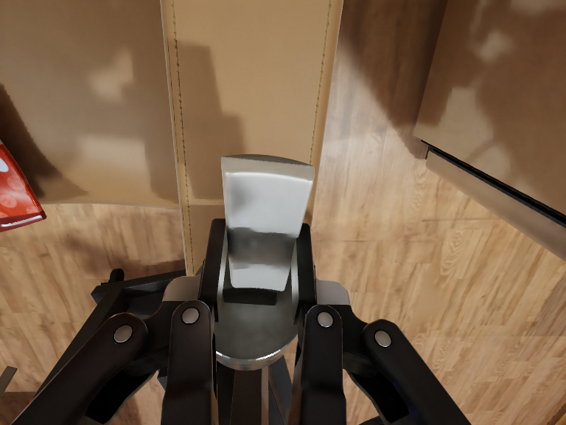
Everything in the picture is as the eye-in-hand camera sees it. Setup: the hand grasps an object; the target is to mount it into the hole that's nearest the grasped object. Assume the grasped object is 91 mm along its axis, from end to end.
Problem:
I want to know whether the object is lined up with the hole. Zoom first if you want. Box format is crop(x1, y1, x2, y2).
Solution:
crop(120, 90, 360, 330)
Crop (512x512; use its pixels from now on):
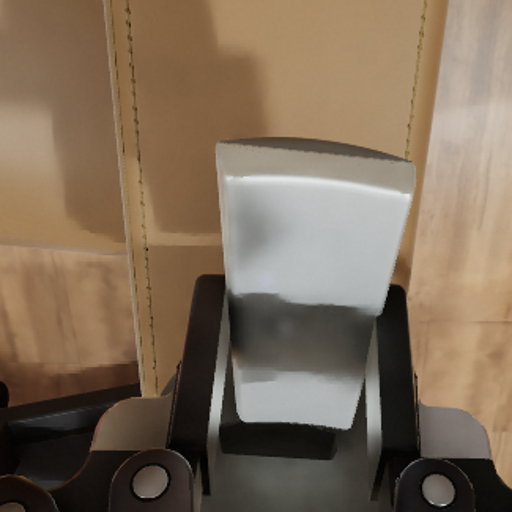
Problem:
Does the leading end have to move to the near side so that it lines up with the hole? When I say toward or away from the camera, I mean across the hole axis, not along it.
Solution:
Yes
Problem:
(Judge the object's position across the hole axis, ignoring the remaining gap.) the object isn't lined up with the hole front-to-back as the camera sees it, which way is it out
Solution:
back, away from the camera
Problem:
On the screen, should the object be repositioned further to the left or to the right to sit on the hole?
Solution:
It should be repositioned further to the left.
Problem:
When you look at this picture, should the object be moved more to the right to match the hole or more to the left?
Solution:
left
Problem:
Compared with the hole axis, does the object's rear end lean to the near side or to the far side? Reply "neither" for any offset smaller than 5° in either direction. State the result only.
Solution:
neither
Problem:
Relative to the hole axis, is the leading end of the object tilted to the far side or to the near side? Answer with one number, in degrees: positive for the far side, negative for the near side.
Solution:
-3.8
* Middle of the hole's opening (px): [276, 436]
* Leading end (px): [295, 412]
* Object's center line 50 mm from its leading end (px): [304, 307]
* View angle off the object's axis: 24.5°
